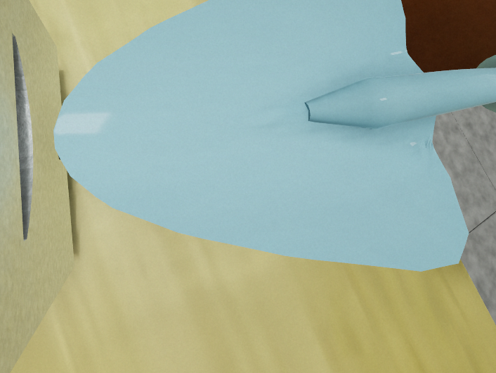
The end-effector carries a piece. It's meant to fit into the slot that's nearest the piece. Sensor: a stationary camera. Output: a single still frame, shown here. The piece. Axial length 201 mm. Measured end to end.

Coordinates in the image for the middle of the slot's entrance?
(25, 134)
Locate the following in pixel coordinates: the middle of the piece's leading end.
(54, 139)
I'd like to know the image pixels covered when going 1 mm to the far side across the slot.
1.3
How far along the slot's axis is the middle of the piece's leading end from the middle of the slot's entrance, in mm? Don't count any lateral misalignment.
8 mm
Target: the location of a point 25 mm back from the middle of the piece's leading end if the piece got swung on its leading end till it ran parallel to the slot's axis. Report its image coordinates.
(159, 127)
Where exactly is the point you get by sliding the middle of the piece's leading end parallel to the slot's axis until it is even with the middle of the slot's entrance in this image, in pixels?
(22, 143)
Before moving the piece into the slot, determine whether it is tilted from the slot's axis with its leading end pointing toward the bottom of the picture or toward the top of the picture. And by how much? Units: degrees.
Down, 0.3 deg
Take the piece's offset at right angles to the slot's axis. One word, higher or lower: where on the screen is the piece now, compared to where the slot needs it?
lower
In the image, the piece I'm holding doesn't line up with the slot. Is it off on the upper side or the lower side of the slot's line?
lower
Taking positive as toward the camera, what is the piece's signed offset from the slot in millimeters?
+3 mm
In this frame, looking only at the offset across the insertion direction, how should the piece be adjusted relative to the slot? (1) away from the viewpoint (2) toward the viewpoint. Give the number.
1
